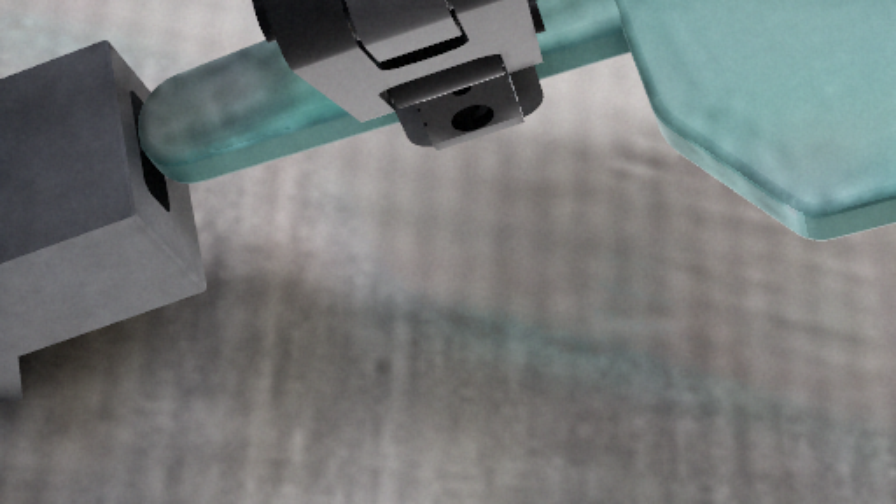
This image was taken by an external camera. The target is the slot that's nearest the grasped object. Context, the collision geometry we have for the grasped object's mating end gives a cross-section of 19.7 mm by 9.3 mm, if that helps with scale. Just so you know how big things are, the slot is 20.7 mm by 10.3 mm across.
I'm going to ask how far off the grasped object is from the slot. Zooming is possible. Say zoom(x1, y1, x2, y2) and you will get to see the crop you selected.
zoom(60, 30, 300, 270)
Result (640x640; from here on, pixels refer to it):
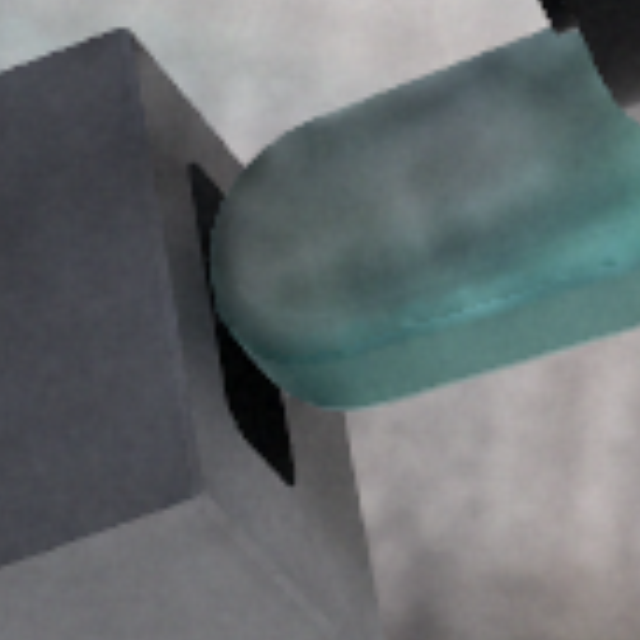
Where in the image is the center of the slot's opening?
[242, 323]
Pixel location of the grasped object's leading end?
[231, 306]
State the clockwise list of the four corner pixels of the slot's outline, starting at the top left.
[184, 148], [253, 229], [300, 499], [229, 423]
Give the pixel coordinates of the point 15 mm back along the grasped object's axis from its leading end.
[455, 227]
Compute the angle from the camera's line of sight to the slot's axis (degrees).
74
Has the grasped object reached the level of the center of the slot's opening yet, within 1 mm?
Yes
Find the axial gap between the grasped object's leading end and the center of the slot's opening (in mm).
0.1
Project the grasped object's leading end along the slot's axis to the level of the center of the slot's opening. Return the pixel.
[230, 306]
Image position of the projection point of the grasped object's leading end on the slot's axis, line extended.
[243, 322]
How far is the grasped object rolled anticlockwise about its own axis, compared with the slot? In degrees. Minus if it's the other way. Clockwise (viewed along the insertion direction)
-1
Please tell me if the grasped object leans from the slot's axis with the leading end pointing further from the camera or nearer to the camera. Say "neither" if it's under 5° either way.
neither
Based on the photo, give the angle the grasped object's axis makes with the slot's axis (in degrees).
1
